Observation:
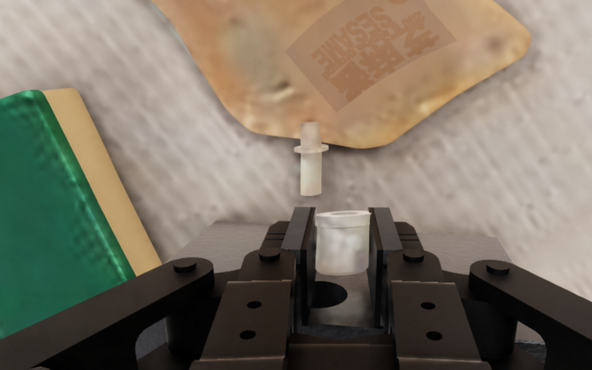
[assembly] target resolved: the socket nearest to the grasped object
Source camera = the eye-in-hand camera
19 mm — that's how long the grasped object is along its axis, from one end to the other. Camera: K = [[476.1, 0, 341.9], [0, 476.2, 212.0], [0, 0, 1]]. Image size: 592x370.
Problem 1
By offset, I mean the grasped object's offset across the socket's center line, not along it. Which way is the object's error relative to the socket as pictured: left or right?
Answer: Right
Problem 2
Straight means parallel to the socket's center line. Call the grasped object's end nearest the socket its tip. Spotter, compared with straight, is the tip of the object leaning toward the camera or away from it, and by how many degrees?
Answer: Toward the camera, 12°
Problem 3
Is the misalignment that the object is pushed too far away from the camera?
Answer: Yes
